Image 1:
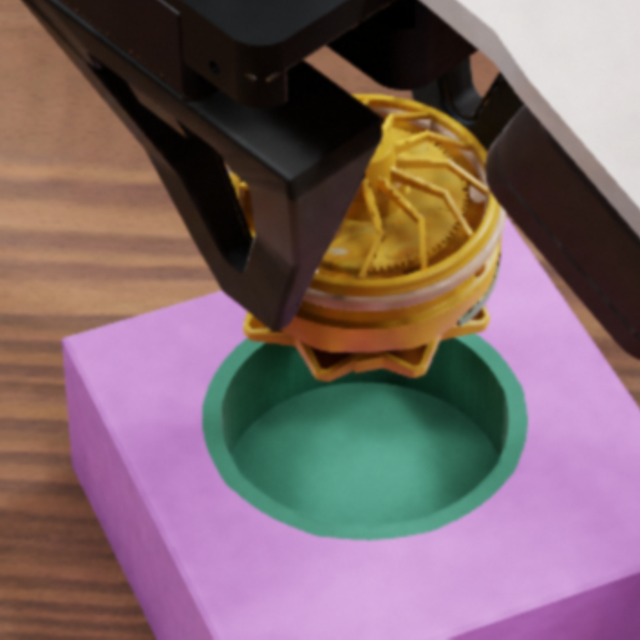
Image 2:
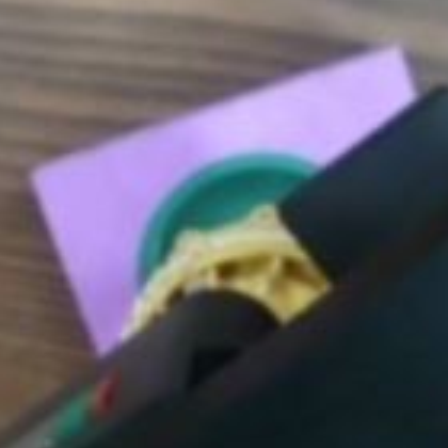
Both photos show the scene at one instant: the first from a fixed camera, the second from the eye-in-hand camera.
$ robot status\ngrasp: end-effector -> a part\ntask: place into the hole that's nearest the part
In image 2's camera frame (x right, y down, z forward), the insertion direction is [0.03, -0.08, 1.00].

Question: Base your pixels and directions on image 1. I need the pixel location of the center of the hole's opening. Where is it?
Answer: (365, 416)
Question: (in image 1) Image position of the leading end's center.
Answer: (362, 282)
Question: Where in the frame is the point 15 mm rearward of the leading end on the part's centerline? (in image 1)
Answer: (363, 225)
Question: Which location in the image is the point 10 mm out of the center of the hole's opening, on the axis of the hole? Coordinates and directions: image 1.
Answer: (365, 379)
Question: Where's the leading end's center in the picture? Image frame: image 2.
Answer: (262, 325)
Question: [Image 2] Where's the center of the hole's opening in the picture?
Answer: (262, 278)
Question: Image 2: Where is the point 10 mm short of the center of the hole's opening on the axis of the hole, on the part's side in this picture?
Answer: (263, 289)
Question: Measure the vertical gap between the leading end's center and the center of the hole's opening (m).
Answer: 0.0361
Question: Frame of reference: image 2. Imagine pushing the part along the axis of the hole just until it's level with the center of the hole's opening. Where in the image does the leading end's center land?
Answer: (260, 279)
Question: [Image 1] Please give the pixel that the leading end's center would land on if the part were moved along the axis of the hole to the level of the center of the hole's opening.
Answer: (361, 417)
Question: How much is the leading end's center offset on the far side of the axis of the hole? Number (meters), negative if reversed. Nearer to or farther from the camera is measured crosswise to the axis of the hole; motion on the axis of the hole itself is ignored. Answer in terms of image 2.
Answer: 0.0003
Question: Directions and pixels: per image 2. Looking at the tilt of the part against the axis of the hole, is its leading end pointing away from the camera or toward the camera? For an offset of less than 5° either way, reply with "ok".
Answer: ok
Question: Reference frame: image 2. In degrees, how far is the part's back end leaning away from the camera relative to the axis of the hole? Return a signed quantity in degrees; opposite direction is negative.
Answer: 3.4
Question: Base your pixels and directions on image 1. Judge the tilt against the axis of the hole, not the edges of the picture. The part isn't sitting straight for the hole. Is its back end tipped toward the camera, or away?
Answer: Toward
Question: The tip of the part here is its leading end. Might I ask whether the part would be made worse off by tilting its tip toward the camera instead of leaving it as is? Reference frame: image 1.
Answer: No
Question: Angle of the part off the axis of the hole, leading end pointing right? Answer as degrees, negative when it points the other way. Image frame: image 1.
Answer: -0.3
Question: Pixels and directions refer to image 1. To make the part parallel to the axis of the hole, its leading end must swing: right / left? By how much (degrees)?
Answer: 0.3° right
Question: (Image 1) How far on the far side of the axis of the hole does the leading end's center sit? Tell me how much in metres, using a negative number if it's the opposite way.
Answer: -0.0004
